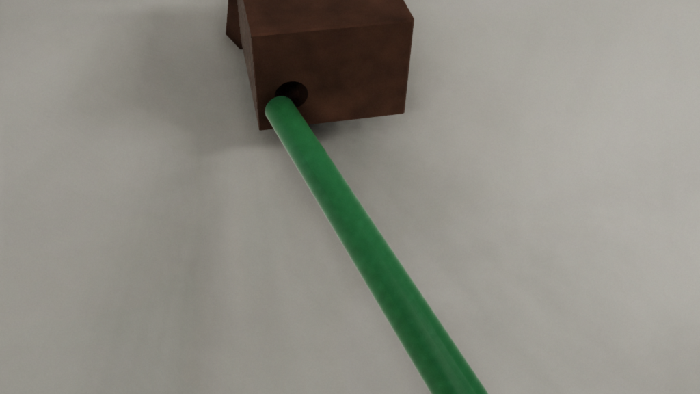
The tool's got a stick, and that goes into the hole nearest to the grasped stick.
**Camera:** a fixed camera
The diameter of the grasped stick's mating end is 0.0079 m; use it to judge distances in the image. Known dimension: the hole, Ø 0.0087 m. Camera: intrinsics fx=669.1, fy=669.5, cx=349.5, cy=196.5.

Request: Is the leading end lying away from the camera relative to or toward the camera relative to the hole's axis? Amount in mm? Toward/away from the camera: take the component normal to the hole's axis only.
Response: away, 2.1 mm
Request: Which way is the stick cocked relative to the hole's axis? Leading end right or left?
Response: left
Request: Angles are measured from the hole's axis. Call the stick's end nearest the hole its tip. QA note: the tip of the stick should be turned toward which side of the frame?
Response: Right
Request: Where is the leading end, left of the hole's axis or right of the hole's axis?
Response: left
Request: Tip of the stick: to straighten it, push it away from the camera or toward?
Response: Toward
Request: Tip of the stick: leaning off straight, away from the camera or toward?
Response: Away
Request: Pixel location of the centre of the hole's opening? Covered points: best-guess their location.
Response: (291, 95)
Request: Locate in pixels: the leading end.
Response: (279, 109)
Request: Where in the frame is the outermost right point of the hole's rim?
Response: (307, 91)
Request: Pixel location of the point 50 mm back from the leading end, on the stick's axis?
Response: (355, 227)
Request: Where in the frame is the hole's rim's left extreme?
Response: (274, 99)
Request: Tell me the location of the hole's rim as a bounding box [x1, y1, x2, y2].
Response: [274, 81, 307, 108]
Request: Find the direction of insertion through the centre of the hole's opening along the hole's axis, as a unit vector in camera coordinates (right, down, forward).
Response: [-0.22, -0.69, 0.69]
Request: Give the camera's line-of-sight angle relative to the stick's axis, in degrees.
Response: 35°
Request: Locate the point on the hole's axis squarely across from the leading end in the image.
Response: (292, 99)
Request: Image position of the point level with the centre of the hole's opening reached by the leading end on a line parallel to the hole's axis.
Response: (278, 105)
